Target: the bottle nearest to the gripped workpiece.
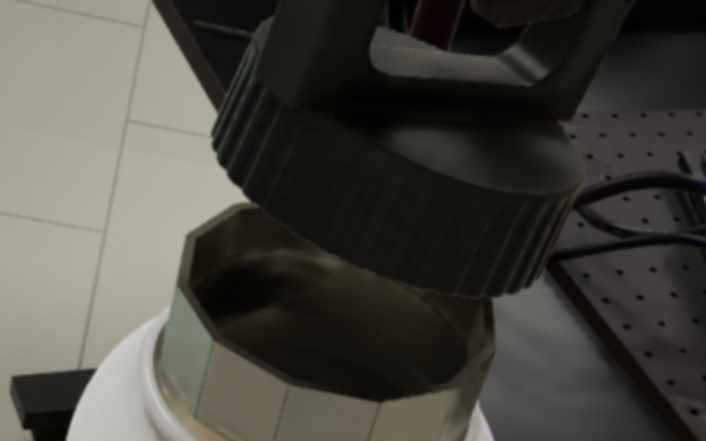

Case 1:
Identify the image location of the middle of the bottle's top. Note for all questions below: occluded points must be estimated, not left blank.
(341, 291)
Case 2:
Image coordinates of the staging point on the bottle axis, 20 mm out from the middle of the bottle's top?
(366, 205)
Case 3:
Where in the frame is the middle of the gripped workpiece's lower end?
(380, 197)
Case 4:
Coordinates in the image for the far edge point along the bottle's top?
(366, 208)
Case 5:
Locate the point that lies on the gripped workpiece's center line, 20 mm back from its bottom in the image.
(421, 108)
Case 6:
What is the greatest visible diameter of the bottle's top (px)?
327
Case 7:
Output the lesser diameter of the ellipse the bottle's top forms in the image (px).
189
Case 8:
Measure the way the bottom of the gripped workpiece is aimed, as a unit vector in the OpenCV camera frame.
[-0.40, 0.82, 0.41]
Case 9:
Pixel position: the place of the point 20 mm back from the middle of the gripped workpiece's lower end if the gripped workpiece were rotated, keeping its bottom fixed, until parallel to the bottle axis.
(406, 109)
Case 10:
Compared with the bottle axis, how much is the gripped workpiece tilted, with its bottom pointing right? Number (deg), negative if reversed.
-7.5
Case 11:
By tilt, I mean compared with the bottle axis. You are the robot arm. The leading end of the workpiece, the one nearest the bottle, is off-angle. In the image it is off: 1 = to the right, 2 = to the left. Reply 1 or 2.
2
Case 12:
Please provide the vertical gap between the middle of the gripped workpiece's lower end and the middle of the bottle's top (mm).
13.3
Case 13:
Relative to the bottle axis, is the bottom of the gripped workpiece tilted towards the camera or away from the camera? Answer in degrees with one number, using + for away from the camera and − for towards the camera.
-9.1
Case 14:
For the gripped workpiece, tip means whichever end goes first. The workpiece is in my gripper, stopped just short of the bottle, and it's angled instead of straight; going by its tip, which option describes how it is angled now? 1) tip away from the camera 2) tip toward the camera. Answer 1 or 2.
2
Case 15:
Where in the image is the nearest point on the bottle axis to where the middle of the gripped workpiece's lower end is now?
(357, 235)
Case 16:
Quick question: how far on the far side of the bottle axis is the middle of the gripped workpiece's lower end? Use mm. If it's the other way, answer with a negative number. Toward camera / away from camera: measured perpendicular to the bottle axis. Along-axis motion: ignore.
+14.8
